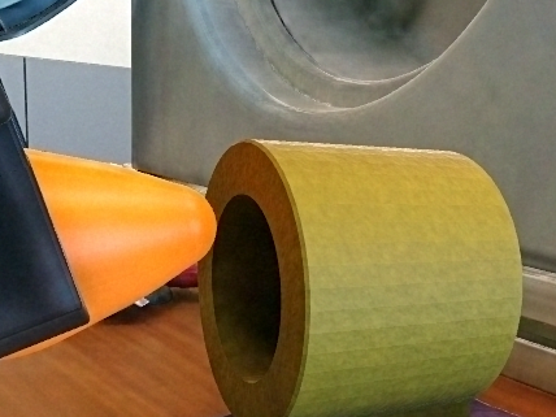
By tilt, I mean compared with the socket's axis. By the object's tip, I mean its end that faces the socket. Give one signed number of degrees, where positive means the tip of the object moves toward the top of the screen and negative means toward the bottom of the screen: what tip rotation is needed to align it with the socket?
-9
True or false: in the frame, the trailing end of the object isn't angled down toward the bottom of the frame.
False
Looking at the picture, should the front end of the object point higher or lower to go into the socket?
lower
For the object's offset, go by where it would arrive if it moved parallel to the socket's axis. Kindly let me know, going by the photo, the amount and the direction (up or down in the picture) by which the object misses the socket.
Up, 12.9 mm
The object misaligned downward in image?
No
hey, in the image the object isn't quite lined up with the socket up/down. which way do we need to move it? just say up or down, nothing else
down
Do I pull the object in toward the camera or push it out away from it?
Push it out away from the camera, 5.2 mm.
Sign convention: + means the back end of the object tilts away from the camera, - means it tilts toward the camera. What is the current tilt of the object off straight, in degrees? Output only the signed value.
+4
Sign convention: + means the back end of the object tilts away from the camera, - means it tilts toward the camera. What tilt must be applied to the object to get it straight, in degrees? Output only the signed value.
-4
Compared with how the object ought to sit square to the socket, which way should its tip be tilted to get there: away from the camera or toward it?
Away from the camera
